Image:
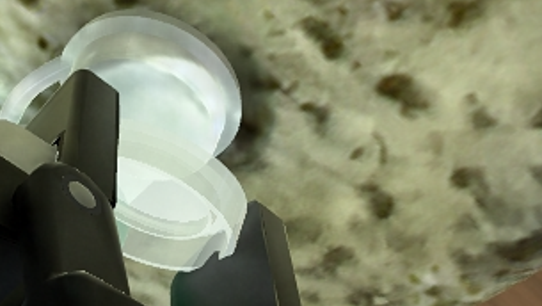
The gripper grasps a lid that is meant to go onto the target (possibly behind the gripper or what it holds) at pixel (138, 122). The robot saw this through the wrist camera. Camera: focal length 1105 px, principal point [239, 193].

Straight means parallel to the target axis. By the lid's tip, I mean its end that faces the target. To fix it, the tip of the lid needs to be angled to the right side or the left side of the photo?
It needs to be angled to the left side.
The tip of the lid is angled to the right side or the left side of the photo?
It is angled to the right side.
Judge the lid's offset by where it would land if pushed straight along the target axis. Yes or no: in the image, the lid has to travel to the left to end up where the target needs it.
Yes
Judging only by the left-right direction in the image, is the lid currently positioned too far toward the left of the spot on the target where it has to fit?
No
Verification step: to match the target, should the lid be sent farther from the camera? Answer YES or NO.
NO
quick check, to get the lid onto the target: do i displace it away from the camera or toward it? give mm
toward the camera, 1.4 mm
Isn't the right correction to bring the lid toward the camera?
Yes
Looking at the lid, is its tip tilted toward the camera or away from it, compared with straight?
toward
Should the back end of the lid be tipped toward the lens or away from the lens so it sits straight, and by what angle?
Toward the lens, 18.5°
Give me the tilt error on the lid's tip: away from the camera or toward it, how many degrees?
Toward the camera, 18.5°
